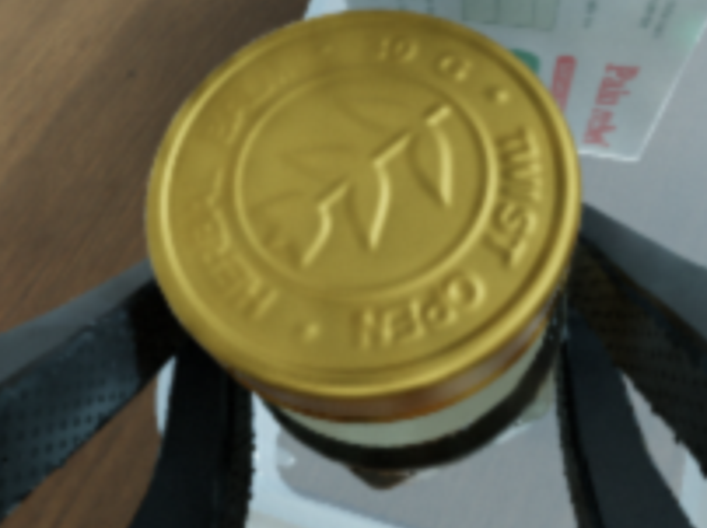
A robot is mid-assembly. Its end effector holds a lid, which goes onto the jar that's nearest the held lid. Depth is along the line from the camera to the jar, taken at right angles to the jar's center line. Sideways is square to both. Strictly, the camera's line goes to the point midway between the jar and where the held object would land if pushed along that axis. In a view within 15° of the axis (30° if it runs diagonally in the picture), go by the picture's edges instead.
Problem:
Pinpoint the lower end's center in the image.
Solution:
[372, 221]
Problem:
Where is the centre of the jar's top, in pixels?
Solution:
[387, 271]
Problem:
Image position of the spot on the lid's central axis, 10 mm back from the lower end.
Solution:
[359, 173]
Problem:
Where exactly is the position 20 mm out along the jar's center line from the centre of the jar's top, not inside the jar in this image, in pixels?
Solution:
[356, 200]
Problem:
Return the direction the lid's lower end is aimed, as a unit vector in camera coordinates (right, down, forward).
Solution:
[0.06, 0.44, 0.90]
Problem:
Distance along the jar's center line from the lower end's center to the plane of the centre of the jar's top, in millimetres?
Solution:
5 mm
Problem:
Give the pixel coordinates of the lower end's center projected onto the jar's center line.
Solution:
[380, 257]
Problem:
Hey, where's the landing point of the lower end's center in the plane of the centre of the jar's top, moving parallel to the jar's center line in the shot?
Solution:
[378, 237]
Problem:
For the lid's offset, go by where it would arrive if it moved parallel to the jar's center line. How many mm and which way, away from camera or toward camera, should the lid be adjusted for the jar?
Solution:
4 mm toward the camera.
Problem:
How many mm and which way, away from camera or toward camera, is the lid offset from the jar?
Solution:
4 mm away from the camera.
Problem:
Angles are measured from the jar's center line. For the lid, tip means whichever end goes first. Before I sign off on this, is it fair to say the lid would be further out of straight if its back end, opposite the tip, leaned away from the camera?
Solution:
Yes
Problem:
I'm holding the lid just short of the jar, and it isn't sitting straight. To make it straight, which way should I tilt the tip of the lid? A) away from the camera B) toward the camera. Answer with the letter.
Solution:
A
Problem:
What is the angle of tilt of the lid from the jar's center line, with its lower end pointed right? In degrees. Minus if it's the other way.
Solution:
-3.2
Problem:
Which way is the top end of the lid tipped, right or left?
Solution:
It's tipped right.
